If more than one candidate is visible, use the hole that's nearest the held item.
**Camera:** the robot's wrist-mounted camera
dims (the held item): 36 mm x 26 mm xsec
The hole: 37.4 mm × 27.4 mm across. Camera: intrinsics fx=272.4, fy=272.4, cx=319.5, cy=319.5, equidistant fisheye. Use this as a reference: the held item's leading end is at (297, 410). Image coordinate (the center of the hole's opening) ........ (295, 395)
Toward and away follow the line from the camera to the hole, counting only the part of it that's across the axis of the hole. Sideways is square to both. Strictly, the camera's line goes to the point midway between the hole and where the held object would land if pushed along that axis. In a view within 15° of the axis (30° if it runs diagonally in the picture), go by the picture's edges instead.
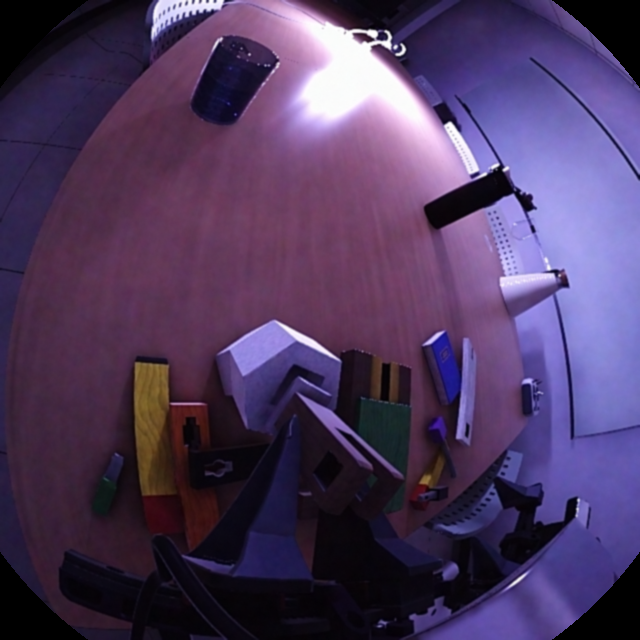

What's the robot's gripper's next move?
Tilt the held item's tail end 12.7° to the far side, pivoting on its leading end. Roll it 5.9° counterclockwise, as seen from its tail end. Move the held item 4.3 mm right. Then push it straight in.
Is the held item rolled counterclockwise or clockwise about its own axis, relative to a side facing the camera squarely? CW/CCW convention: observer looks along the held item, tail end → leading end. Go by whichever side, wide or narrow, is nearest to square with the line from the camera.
Counterclockwise
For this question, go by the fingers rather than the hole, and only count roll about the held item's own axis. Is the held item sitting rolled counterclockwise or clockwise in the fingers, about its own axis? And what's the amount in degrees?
5.9° clockwise
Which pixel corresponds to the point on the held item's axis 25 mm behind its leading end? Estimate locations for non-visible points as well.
(312, 429)
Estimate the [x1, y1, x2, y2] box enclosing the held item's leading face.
[263, 374, 330, 442]
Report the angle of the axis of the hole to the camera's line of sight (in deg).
39.9
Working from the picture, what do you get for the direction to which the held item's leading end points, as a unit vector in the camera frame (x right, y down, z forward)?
[-0.37, -0.10, 0.92]
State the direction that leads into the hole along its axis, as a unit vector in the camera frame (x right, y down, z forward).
[-0.47, -0.28, 0.84]
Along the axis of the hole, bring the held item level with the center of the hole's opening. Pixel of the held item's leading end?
(289, 399)
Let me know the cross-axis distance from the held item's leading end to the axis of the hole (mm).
4.3
